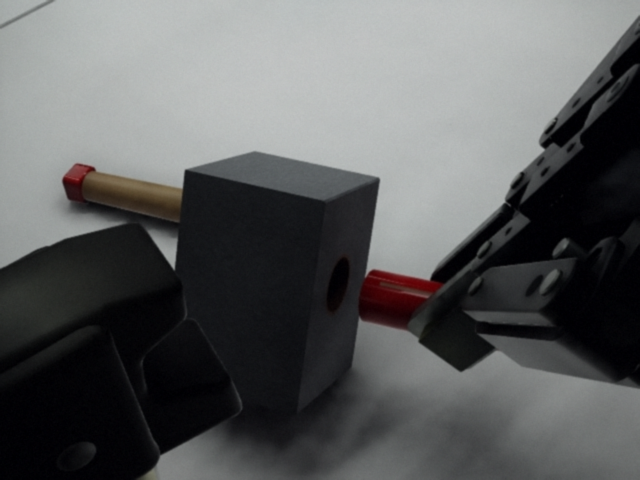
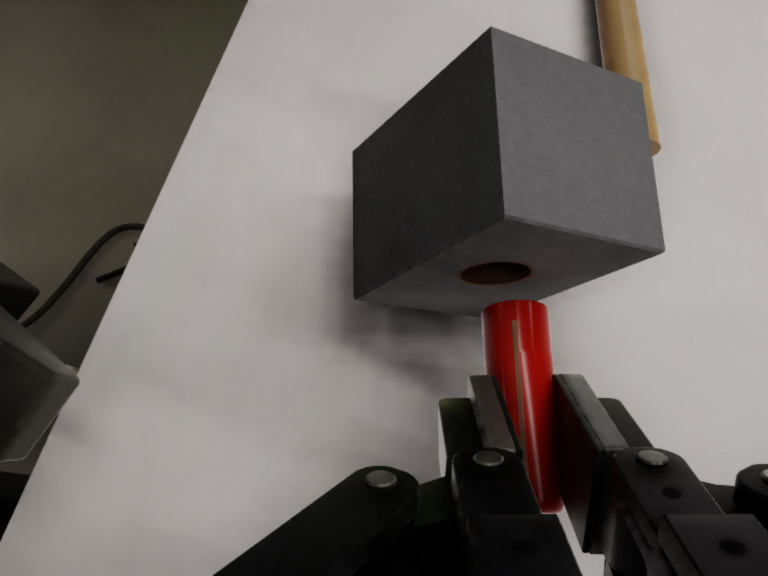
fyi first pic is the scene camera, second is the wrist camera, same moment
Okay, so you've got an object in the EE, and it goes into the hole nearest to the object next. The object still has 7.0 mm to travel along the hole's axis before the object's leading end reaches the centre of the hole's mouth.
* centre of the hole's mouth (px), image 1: (338,284)
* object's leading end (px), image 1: (368,295)
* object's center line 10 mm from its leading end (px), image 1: (401,302)
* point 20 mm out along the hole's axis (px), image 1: (405,301)
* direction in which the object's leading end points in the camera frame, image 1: [-0.90, -0.18, 0.39]
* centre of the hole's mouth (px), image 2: (495,273)
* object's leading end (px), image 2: (514,310)
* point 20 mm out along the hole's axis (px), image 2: (501,359)
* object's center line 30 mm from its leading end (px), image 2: (524,438)
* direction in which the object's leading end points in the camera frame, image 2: [-0.01, -0.93, 0.36]
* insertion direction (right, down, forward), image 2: [-0.02, -0.95, 0.30]
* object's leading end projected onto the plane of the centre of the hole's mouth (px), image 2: (512,282)
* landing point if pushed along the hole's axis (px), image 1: (346,289)
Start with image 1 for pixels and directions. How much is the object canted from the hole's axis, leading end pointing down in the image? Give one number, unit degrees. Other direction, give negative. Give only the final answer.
+2
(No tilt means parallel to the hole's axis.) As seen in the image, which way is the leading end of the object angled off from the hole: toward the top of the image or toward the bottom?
bottom
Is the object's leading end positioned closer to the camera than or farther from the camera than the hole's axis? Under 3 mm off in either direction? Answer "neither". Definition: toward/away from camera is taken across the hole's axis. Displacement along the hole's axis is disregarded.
farther
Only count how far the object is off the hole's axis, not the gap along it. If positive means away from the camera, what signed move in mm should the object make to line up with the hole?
-8.2 mm
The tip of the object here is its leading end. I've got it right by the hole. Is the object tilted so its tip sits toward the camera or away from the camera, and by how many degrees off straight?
Tip away from the camera, 3°
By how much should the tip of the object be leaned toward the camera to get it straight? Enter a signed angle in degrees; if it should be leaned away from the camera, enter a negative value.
3°
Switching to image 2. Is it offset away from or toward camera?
Away
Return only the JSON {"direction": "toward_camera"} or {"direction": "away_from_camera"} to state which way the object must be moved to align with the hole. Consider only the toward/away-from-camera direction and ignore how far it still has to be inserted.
{"direction": "toward_camera"}
